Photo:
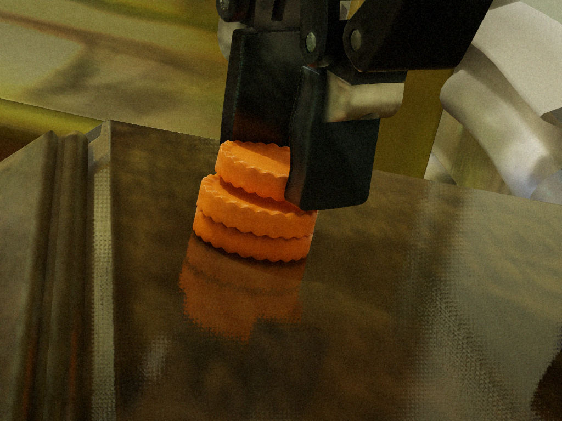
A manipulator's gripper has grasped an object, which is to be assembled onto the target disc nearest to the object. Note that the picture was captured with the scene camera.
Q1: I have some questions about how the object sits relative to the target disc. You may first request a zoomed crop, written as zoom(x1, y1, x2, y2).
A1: zoom(140, 80, 370, 310)
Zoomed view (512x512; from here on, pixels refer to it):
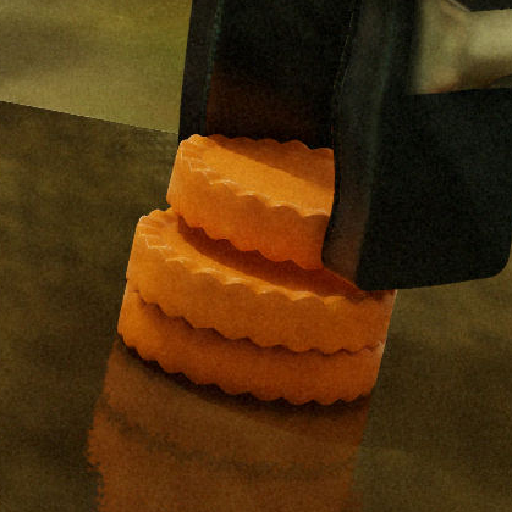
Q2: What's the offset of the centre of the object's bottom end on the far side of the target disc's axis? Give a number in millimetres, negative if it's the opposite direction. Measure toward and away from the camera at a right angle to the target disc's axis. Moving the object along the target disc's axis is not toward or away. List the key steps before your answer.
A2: Lower end at (294, 229), target disc at (269, 250)
Gap along the axis ≈ 1.6 mm
Pushed straight on, it lands at (291, 241)
Its miss has a component of 13.4 px further from the camera
Scale that way ≈ 2.28 px/mm
Offset = 13.4 / 2.28 = 5.9 mm
Final answer: 5.9
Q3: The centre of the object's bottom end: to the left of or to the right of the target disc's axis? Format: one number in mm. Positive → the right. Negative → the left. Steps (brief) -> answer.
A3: Lower end at (294, 229), target disc at (269, 250)
Gap along the axis ≈ 1.6 mm
Pushed straight on, it lands at (291, 241)
Its miss has a component of 20.3 px to the right
Scale that way ≈ 8.38 px/mm
Offset = 20.3 / 8.38 = 2.4 mm
Final answer: 2.4
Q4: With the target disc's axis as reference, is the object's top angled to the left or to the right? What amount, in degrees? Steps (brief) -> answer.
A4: Lower end at (294, 229)
10 mm back along its center line: (314, 151)
If it were straight, that would be at (313, 151)
The difference has a component of 1.7 px to the right
At about 8.39 px/mm, that's 1.7 / 8.39 = 0.2 mm
Its top leans asin(0.2 / 10) = 1° that way, so its lower end points to the left
Final answer: 1 degree right
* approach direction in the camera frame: [-0.22, 0.93, 0.28]
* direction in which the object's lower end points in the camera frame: [-0.24, 0.93, 0.28]
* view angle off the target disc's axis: 74 degrees
